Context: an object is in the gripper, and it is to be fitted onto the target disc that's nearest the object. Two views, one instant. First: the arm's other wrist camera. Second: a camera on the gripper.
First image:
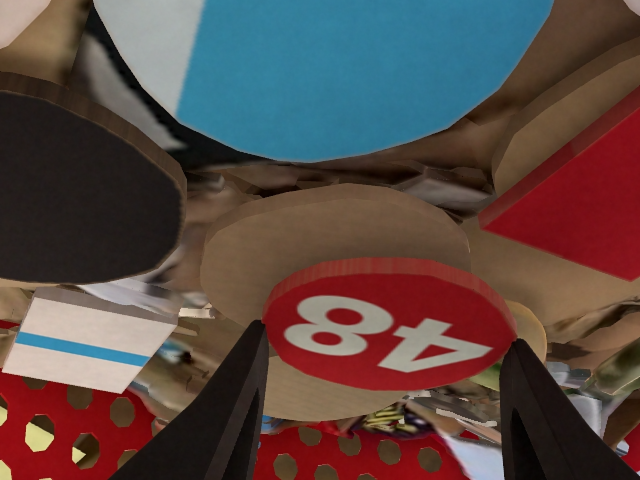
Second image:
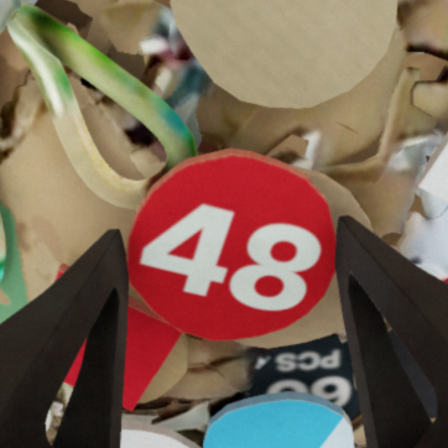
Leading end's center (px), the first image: (387, 326)
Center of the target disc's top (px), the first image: (332, 283)
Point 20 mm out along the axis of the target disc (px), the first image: (335, 368)
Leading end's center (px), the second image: (230, 251)
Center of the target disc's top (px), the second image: (277, 268)
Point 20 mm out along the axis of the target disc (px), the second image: (278, 313)
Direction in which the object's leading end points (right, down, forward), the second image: [-0.05, -0.42, 0.91]
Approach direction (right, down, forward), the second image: [0.06, -0.41, 0.91]
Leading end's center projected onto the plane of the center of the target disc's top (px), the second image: (232, 240)
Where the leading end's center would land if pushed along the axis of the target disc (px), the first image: (385, 303)

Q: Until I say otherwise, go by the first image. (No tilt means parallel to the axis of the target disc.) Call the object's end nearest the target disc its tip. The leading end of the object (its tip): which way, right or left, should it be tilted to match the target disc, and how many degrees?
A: Left, 5.8°

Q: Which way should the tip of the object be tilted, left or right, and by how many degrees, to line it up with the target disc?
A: Left, 5.8 degrees

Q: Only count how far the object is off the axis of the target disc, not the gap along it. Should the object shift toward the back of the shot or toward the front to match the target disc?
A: Toward the front

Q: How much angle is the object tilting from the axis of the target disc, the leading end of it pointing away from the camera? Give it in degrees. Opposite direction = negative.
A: 1.2

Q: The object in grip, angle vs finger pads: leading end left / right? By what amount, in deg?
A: Right, 0.1°

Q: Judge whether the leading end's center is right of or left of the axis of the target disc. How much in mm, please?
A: Right, 11.6 mm

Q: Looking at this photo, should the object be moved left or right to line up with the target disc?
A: It should be moved left.

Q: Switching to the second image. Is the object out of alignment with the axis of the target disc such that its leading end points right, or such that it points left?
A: Left

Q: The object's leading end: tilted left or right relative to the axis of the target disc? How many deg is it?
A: Left, 5.9°
